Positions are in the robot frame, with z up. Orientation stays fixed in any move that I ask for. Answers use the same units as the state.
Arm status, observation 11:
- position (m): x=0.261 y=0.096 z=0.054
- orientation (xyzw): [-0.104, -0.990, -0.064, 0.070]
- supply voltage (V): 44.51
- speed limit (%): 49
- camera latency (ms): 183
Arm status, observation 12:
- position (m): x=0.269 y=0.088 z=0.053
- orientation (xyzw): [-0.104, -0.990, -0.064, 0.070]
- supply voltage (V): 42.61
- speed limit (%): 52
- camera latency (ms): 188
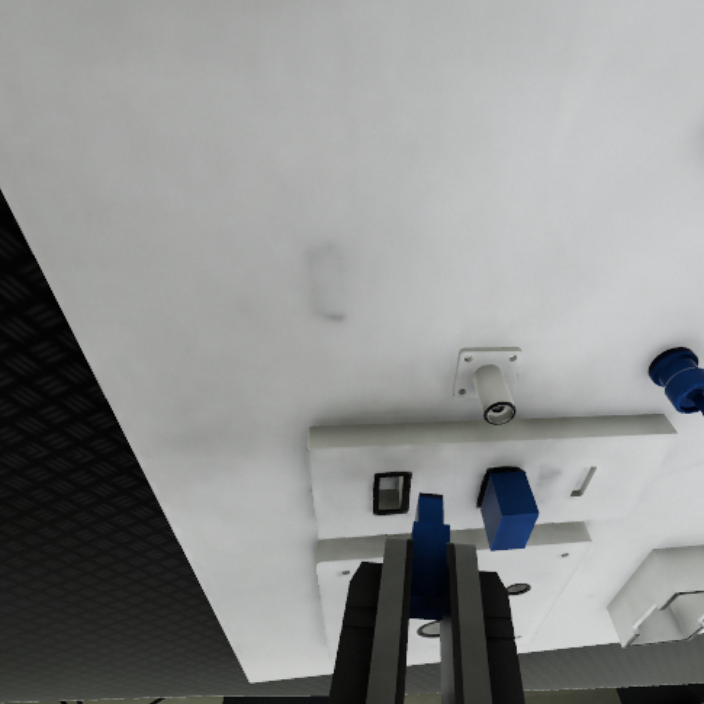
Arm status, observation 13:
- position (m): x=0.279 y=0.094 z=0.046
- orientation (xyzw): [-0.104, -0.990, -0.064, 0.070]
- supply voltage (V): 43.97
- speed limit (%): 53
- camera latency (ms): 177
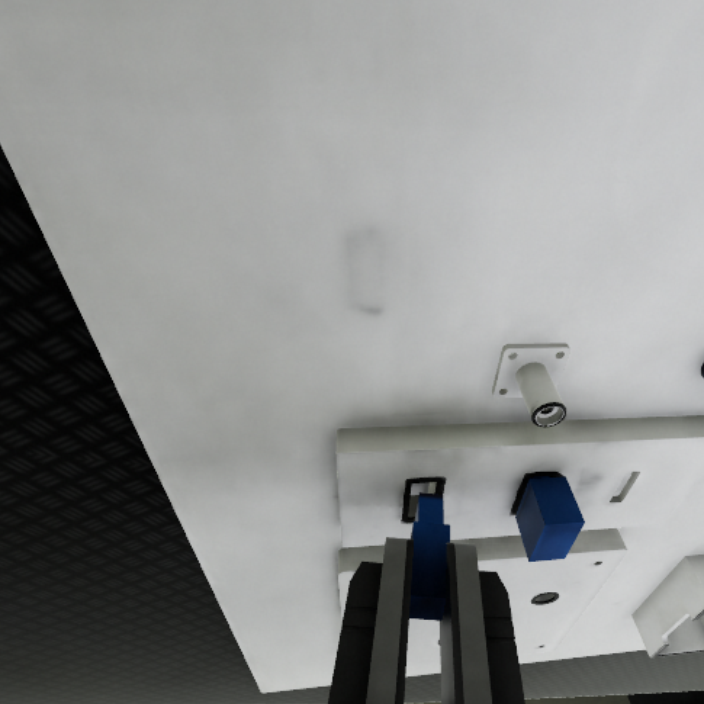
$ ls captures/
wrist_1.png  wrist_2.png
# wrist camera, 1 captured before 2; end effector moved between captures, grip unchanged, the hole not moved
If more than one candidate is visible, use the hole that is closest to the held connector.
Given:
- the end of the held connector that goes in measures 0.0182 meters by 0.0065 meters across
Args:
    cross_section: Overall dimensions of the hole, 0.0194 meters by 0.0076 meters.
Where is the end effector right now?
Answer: x=0.279 y=0.094 z=0.046
